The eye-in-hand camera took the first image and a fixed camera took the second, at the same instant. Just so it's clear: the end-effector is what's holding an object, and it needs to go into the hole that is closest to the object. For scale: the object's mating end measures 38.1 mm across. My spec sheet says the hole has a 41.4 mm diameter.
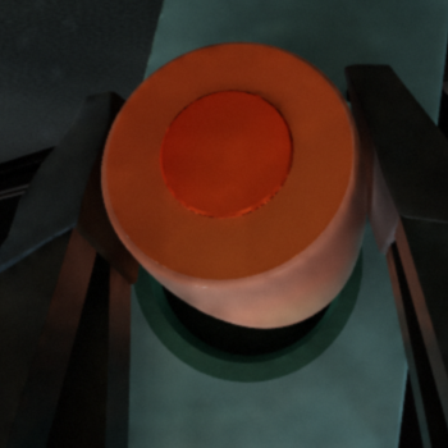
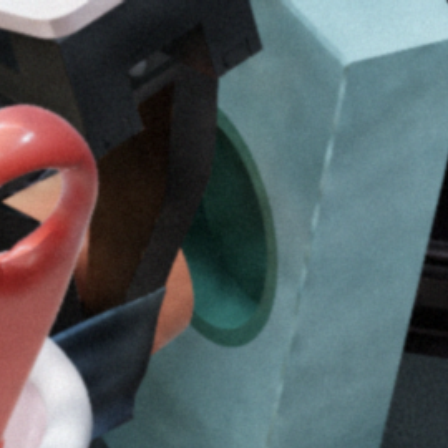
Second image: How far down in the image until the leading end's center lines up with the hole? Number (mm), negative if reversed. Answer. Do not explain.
-1.6

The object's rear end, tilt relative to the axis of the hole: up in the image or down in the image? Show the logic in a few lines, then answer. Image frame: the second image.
Leading end at [132, 247]
10 mm back along its center line: [90, 272]
If it were straight, that would be at [86, 259]
The difference has a component of 12.9 px down in the image
At about 5.48 px/mm, that's 12.9 / 5.48 = 2.4 mm
Its rear end leans asin(2.4 / 10) = 14° that way, so its leading end points up in the image
Answer: Down

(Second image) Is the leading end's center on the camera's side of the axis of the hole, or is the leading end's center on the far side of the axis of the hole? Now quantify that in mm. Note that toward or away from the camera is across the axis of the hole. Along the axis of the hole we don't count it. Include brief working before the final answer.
Leading end at [132, 247], hole at [205, 219]
Gap along the axis ≈ 12.7 mm
Pushed straight in, it lands at [191, 232]
Its miss has a component of 16.6 px away from the camera
Scale that way ≈ 2.63 px/mm
Offset = 16.6 / 2.63 = 6.3 mm
Answer: Far side, 6.3 mm

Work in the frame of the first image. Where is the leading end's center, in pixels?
[266, 228]

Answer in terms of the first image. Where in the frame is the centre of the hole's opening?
[246, 255]

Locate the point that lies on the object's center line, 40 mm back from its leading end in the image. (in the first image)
[225, 151]

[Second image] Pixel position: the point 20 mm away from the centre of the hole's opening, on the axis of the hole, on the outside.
[111, 243]

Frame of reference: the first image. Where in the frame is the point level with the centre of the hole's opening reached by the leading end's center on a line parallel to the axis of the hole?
[267, 232]

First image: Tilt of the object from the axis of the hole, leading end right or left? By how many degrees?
Right, 7°
